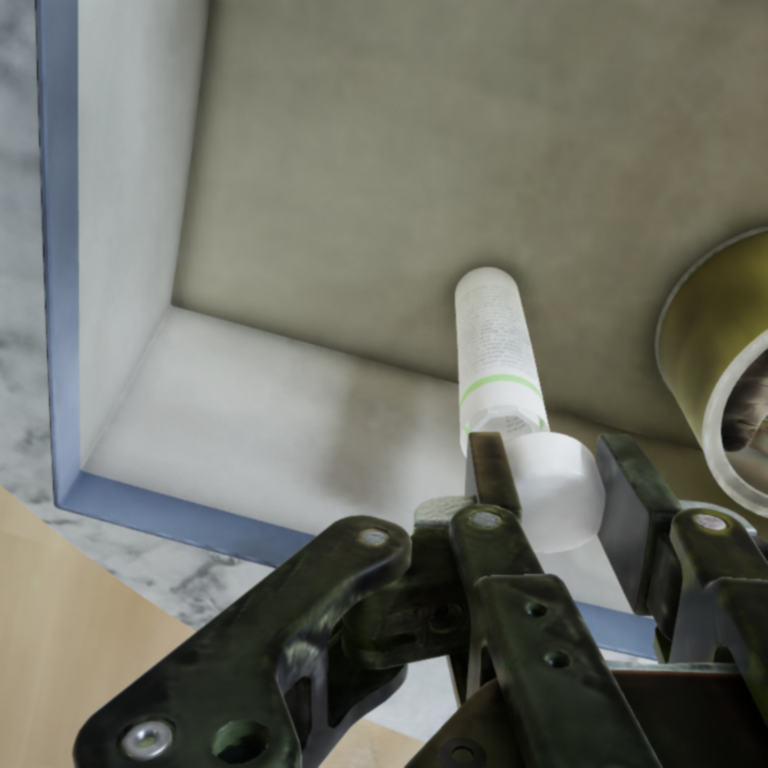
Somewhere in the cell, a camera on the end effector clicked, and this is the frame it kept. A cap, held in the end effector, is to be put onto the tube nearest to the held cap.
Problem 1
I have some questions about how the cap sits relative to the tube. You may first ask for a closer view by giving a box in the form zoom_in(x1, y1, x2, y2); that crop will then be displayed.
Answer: zoom_in(400, 280, 690, 570)
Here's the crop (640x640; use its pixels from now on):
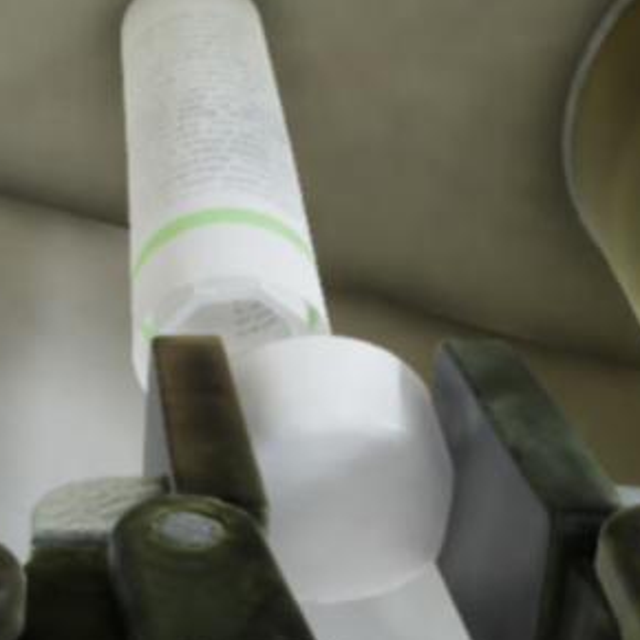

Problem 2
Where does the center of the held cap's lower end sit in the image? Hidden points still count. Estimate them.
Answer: x=314, y=430

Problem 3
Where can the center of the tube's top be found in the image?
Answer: x=232, y=355

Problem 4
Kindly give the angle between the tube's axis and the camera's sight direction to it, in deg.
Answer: 35 degrees

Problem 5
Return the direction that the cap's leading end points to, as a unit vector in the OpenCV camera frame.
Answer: [0.05, -0.49, 0.87]

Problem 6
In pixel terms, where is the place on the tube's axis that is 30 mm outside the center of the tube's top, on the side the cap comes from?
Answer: x=255, y=519

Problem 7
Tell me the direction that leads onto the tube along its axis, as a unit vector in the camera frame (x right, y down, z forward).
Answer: [0.06, -0.51, 0.86]

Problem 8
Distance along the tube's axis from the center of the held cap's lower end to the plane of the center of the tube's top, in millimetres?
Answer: 27 mm

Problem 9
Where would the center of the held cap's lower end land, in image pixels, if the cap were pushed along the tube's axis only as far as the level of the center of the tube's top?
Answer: x=286, y=291

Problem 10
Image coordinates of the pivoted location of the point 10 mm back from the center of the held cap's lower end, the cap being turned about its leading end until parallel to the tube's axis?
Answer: x=326, y=492

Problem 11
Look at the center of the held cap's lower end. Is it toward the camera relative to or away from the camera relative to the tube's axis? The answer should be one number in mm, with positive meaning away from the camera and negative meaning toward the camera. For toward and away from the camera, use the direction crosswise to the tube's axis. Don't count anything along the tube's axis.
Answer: -8

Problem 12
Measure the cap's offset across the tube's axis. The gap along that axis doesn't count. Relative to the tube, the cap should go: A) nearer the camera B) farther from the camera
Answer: B

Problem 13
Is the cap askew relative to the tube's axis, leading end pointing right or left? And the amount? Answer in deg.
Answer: Left, 1 degree

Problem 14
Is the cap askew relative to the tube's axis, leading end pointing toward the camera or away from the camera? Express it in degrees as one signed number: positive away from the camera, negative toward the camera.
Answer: 1
